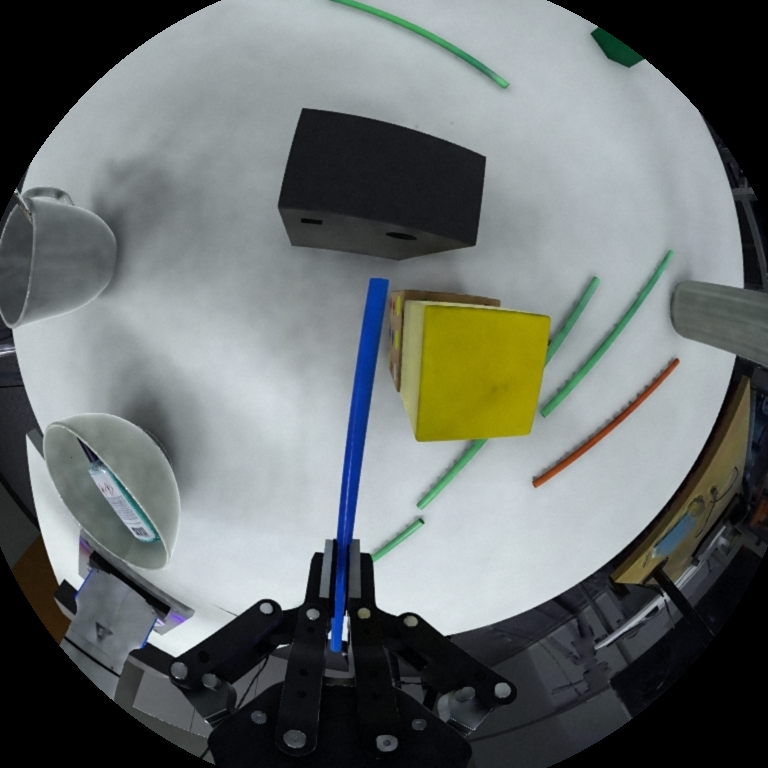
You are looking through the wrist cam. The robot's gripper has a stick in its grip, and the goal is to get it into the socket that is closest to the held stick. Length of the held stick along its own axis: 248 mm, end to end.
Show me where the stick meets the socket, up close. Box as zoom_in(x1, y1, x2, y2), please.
zoom_in(310, 180, 480, 350)
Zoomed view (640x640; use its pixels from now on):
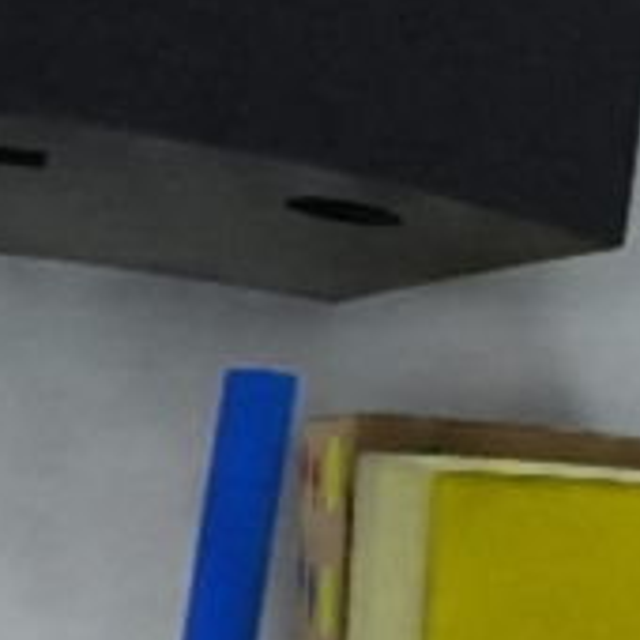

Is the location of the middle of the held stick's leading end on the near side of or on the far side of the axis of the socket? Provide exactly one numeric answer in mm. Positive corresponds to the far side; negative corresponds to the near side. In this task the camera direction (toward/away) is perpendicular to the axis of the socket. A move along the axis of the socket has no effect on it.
2.7

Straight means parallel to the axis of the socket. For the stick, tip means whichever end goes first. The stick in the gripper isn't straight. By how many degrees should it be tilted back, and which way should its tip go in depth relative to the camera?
8°, tip toward the camera

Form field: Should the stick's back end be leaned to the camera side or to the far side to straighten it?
The back end should be leaned 8° to the far side.
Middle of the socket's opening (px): (344, 211)
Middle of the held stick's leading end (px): (261, 373)
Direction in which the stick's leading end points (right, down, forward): [0.14, -0.98, -0.16]
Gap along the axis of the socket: 18.5 mm
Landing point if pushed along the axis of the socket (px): (287, 208)
